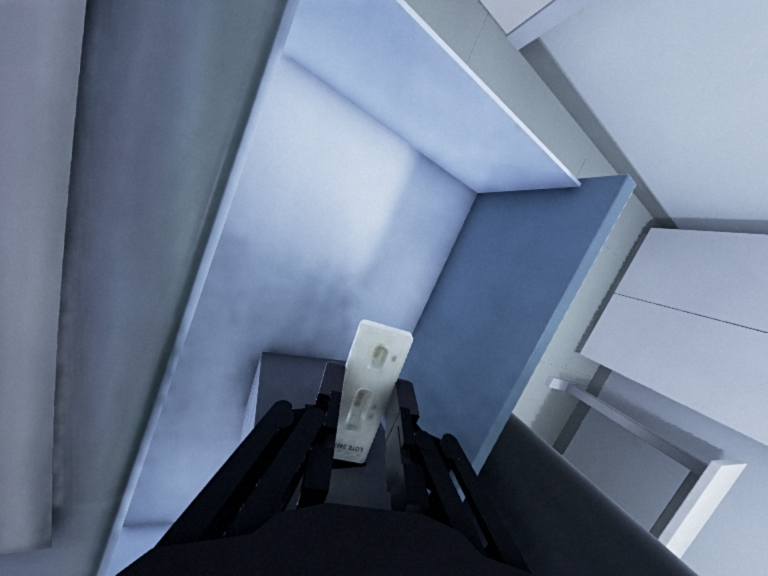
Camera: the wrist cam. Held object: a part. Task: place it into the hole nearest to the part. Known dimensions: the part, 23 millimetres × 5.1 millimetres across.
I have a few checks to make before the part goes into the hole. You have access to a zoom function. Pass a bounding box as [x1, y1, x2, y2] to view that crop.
[250, 290, 500, 540]
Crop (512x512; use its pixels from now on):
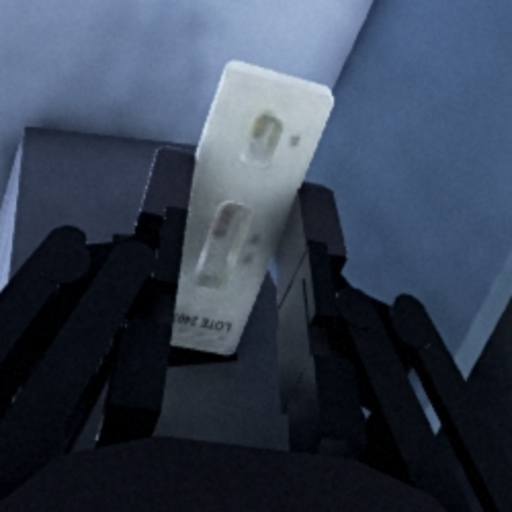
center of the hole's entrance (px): (183, 349)
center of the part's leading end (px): (185, 338)
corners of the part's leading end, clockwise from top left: (138, 320), (232, 337), (233, 357), (135, 339)
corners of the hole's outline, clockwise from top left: (126, 337), (229, 331), (239, 360), (130, 370)
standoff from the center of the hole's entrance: 2.8 mm
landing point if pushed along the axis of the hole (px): (182, 348)
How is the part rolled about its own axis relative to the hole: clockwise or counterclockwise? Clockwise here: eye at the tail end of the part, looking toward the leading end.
clockwise
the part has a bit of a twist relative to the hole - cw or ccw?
cw
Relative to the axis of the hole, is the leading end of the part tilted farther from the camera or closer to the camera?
farther
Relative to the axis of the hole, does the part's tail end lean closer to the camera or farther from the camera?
closer
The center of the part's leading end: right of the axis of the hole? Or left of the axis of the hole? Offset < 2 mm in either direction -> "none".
none
